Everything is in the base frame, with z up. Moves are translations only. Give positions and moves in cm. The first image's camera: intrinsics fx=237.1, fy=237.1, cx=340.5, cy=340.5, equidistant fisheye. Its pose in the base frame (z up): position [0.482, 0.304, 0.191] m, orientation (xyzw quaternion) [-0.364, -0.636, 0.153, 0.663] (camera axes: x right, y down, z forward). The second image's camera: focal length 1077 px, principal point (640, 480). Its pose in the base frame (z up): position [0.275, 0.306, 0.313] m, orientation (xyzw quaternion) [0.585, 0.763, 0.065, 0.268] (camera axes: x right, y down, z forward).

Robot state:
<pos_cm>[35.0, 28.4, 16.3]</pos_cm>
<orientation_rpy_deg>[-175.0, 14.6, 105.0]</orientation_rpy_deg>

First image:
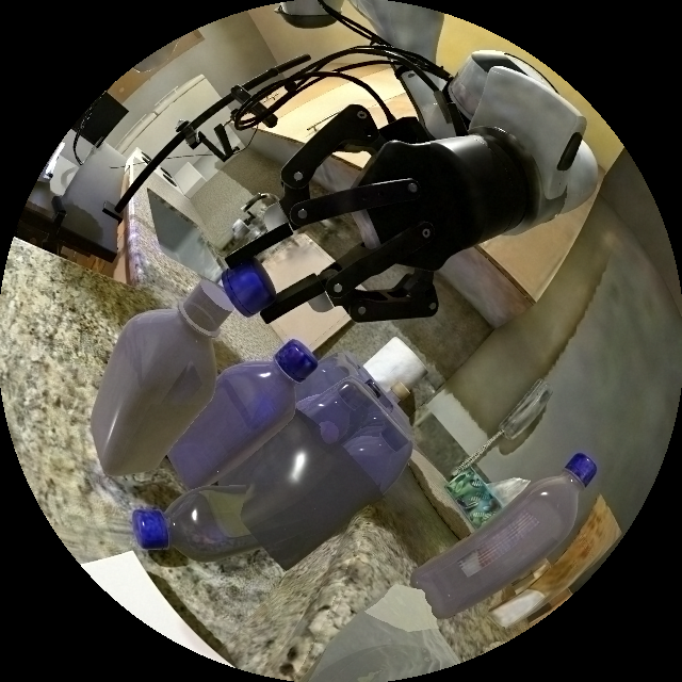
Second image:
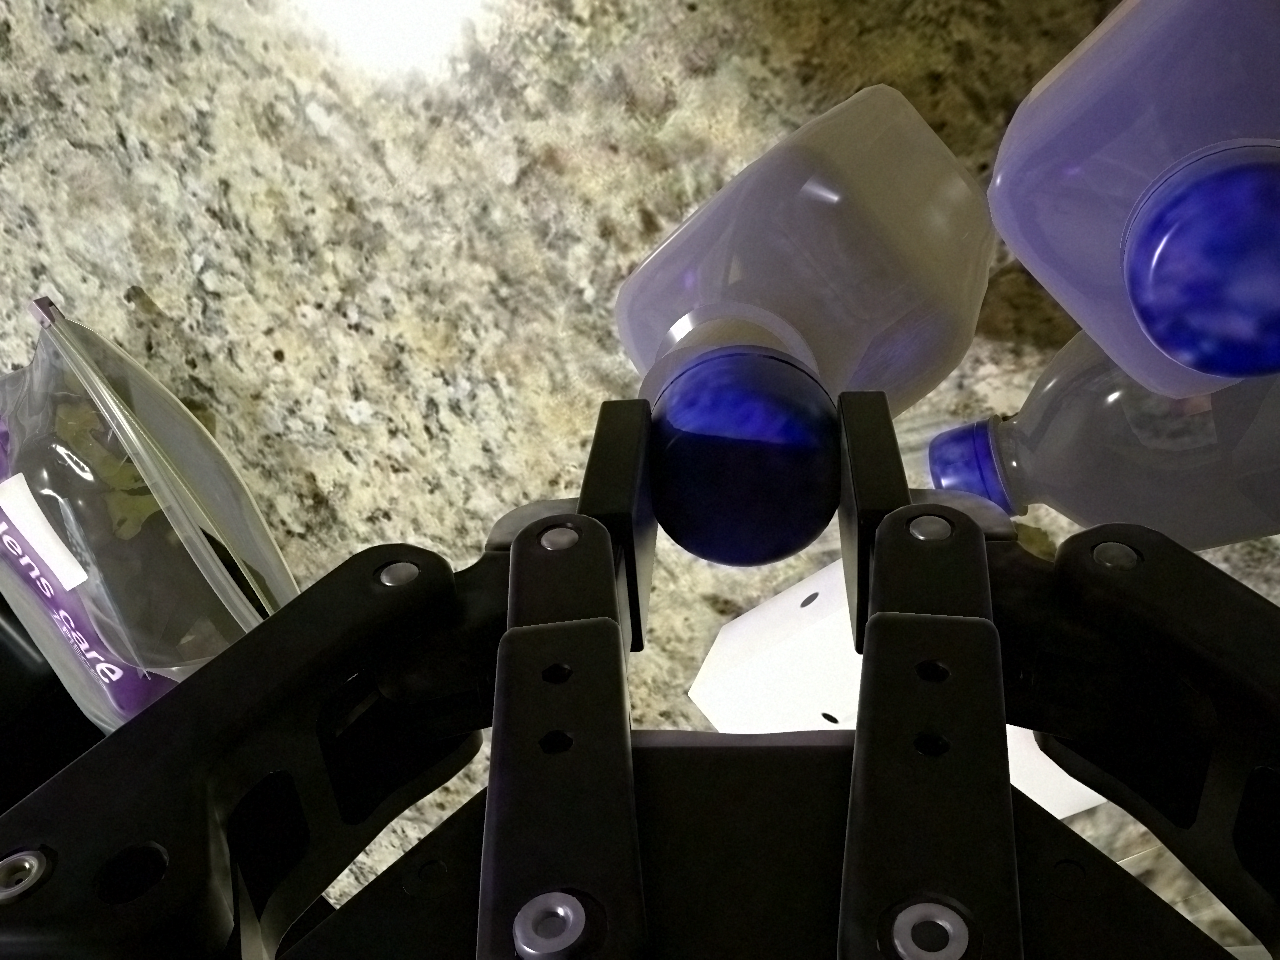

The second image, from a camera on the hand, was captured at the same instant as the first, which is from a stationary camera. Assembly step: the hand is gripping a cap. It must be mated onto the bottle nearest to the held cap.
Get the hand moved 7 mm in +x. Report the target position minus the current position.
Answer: [0.7, 0.0, 0.0]
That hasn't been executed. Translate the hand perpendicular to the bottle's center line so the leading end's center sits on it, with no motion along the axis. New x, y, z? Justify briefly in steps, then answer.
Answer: Now at [35.0, 28.4, 16.3]
Move by [0.3, -0.8, 0.0]
x: 35.0 + 0.3 = 35.3
y: 28.4 - 0.8 = 27.6
z: 16.3 + 0.0 = 16.3
Answer: [35.3, 27.6, 16.3]
